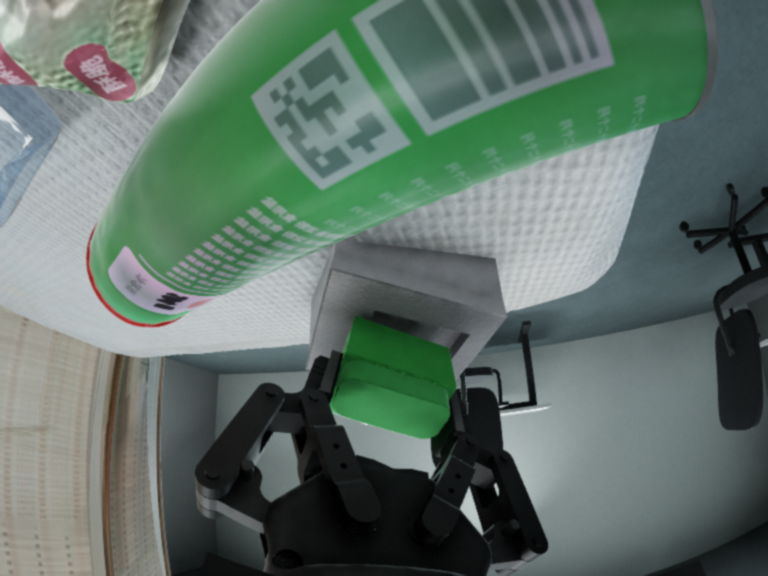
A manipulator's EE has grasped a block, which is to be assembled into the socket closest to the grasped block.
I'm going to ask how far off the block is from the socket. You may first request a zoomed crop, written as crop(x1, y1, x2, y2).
crop(240, 230, 520, 510)
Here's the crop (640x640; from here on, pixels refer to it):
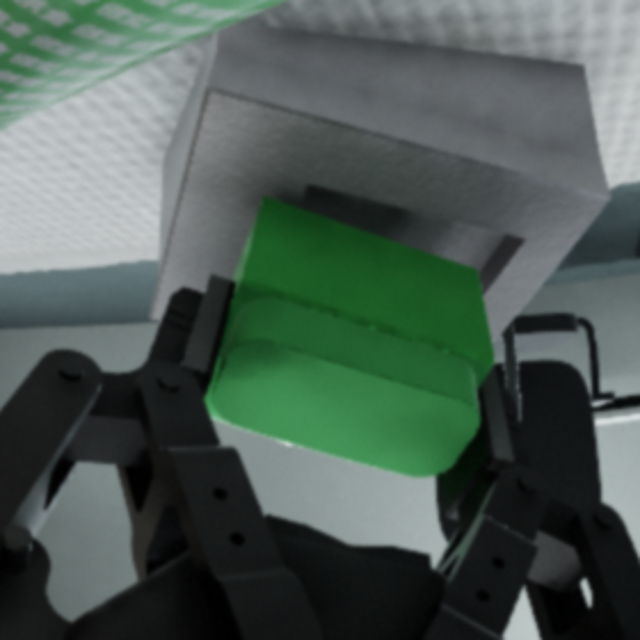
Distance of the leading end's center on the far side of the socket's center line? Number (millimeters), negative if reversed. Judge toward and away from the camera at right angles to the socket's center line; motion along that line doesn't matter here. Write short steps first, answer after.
Leading end at [334, 316], socket at [382, 278]
Gap along the axis ≈ 14.1 mm
Pushed straight in, it lands at [337, 277]
Its miss has a component of 0.8 px farther from the camera
Scale that way ≈ 2.12 px/mm
Offset = 0.8 / 2.12 = 0.4 mm
So: 0.4
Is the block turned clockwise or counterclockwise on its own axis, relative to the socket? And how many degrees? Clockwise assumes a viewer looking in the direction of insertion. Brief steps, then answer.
Across its leading end, its midline runs from [231, 282] to [434, 348]
Matched to the socket, that would run from [230, 285] to [435, 345]
So it's rolled about 2° clockwise
So: 2° clockwise
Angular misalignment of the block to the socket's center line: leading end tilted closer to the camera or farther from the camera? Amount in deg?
18° farther
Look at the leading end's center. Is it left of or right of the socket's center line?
Left
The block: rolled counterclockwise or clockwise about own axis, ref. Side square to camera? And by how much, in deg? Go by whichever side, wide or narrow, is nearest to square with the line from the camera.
17° clockwise
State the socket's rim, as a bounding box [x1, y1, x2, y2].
[254, 183, 526, 351]
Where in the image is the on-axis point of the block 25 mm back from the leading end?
[329, 375]
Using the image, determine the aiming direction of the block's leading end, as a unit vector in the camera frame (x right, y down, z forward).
[0.05, -0.40, 0.92]
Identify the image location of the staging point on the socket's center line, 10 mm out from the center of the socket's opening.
[381, 306]
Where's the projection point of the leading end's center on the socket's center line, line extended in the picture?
[381, 318]
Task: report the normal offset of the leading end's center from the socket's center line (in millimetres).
13.1
